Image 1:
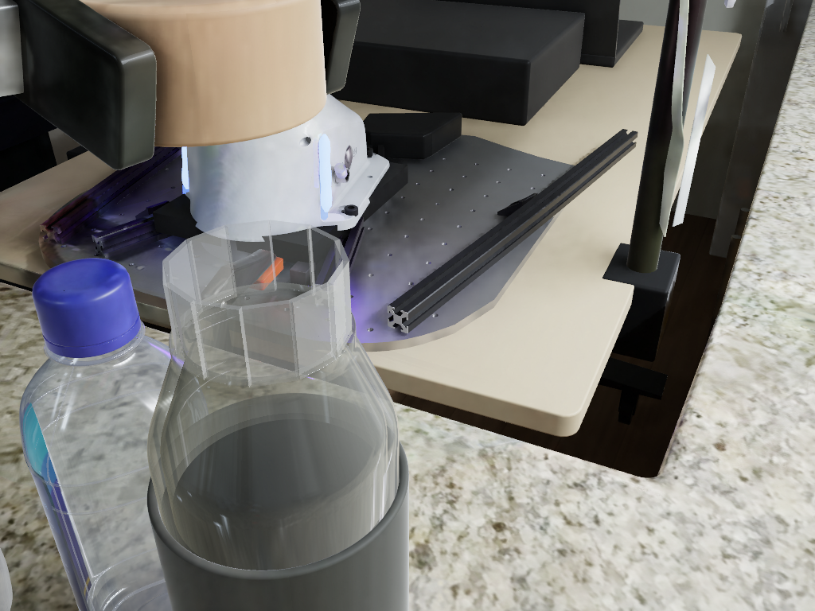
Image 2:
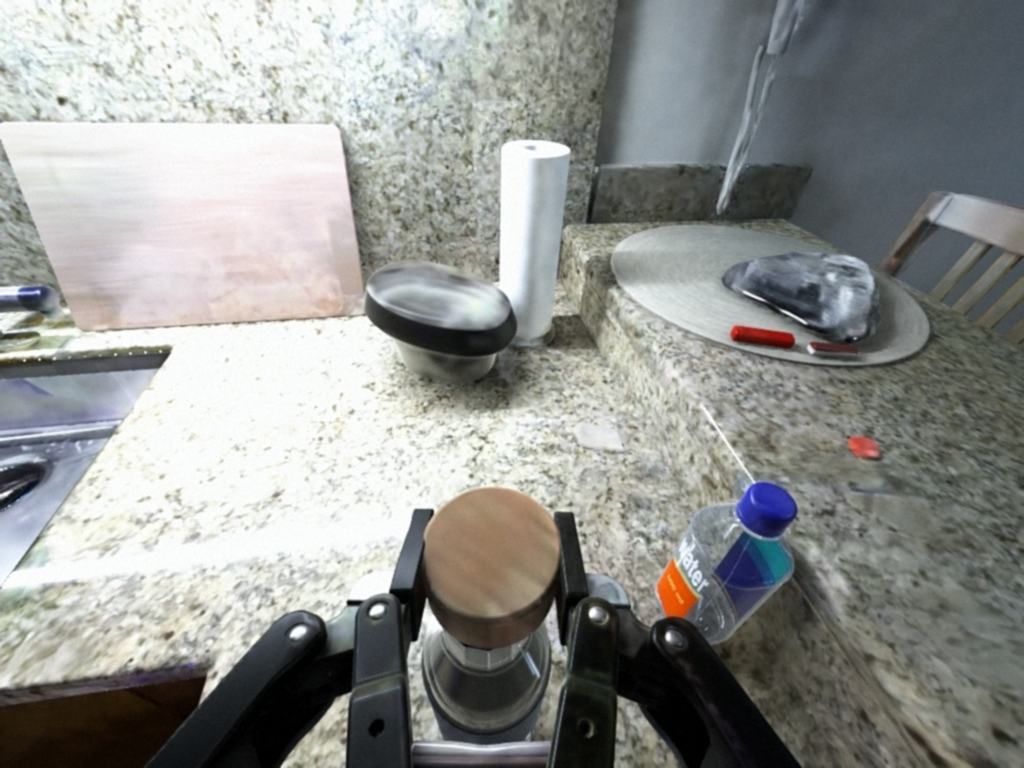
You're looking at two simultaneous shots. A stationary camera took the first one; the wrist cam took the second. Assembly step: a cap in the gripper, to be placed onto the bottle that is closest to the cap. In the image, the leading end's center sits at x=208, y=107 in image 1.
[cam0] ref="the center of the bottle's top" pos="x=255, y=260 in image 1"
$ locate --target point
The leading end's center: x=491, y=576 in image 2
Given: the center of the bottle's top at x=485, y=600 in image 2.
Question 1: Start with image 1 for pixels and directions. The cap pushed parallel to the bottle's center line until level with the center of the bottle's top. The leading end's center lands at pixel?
x=229, y=257
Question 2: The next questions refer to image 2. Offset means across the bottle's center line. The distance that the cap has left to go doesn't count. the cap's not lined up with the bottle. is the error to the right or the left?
to the right
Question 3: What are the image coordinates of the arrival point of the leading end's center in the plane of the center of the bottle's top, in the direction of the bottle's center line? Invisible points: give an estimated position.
x=491, y=614
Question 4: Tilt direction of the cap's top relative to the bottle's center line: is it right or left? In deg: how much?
0 degrees
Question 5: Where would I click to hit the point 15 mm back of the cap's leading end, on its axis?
x=491, y=556
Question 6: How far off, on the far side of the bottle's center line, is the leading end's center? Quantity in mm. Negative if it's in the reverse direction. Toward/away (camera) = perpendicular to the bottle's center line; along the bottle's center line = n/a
-5.6
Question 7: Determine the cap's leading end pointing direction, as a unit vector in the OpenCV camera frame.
[-0.03, 0.75, 0.66]
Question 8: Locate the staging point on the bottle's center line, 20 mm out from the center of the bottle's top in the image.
x=485, y=578
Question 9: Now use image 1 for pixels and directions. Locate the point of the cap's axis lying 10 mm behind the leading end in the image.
x=201, y=55
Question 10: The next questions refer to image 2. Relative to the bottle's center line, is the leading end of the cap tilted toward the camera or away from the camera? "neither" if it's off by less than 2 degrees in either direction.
neither
